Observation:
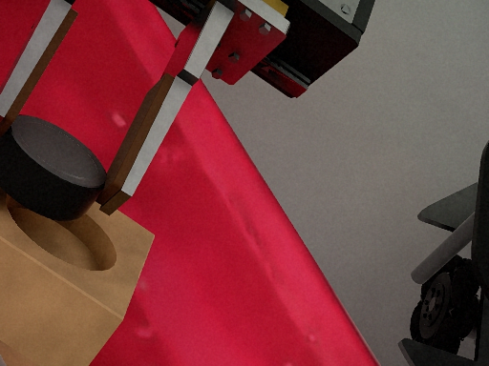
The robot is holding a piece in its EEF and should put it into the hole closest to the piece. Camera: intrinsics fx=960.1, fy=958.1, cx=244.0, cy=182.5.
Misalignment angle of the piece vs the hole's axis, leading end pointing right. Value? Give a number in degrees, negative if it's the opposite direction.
-1

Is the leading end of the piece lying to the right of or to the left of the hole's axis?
Left

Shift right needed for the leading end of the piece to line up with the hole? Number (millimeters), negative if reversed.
+14.1

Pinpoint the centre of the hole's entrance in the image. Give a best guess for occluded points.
(62, 227)

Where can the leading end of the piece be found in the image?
(34, 185)

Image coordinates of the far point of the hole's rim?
(75, 206)

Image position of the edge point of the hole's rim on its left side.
(8, 191)

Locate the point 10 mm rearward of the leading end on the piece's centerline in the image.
(52, 160)

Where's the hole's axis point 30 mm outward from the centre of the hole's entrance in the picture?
(116, 151)

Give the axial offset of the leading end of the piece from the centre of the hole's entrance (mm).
5.5 mm

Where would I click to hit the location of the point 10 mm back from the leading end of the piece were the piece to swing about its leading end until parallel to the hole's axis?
(52, 159)
